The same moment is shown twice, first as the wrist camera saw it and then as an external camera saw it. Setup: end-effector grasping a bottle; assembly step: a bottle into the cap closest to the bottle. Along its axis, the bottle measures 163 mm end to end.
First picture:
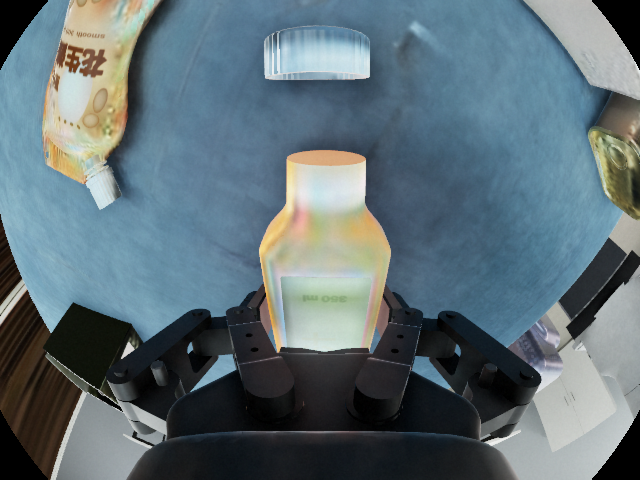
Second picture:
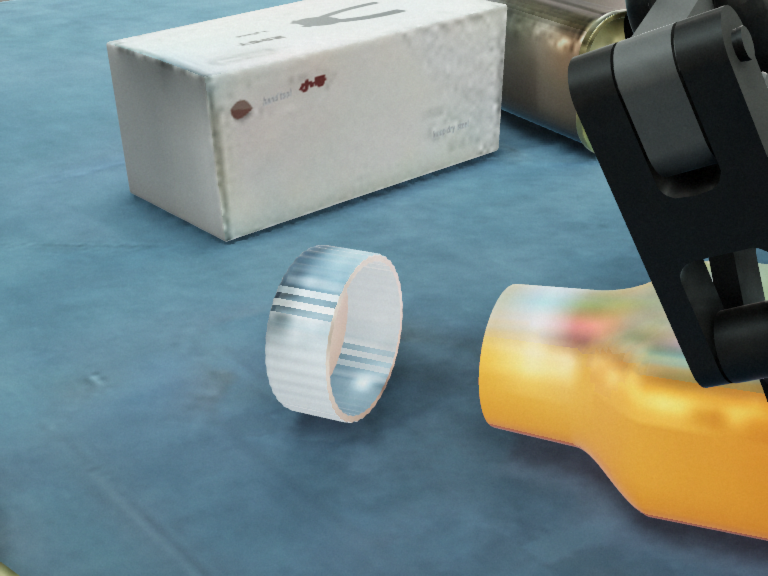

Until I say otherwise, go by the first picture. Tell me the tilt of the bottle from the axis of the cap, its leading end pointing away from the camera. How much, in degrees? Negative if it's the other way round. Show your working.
Leading end at [326, 156]
50 mm back along its center line: [324, 256]
If it were straight, that would be at [325, 254]
The difference has a component of 2.3 px nearer to the camera
At about 1.16 px/mm, that's 2.3 / 1.16 = 2.0 mm
Its back end leans asin(2.0 / 50) = 2° that way, so its leading end points further from the camera
Answer: +2

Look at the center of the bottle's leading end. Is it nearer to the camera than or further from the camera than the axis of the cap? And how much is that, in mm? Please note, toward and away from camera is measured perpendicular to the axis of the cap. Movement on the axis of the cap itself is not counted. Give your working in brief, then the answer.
The first picture: leading end at [326, 156], cap at [317, 76]
The second picture: leading end at [507, 355], cap at [366, 338]
Let g be the gap along the axis, d the offset away from the first picture's camera, and s the offset to the right in the first picture
s ≈ 3.6 mm
In the first picture it looks 33.8 mm out along the axis: 1.0 g + 0.09 d = 33.8
In the second picture it looks -2.2 mm across the axis (down is positive): 0.87 d - 0.49 s = -2.2
Solving: g = 33.8 mm, d = -0.5 mm
Answer: Nearer, 0.5 mm

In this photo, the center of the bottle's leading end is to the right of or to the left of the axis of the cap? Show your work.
Leading end at [326, 156], cap at [317, 76]
Gap along the axis ≈ 34.0 mm
Pushed straight in, it lands at [326, 76]
Its miss has a component of 9.3 px to the right
Scale that way ≈ 2.58 px/mm
Offset = 9.3 / 2.58 = 3.6 mm
Answer: Right

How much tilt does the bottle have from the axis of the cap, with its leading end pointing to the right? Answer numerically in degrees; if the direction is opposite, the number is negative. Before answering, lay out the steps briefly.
Leading end at [326, 156]
50 mm back along its center line: [324, 256]
If it were straight, that would be at [325, 254]
The difference has a component of 0.7 px to the left
At about 1.96 px/mm, that's 0.7 / 1.96 = 0.4 mm
Its back end leans asin(0.4 / 50) = 0° that way
Answer: 0
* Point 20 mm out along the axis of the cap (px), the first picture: [317, 124]
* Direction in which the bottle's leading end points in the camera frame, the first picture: [0.00, -0.86, -0.51]
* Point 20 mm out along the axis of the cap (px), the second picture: [444, 353]
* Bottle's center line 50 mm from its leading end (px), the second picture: [727, 390]
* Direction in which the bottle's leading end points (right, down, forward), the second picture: [-0.89, -0.12, 0.43]
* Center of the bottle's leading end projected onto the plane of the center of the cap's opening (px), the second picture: [373, 330]
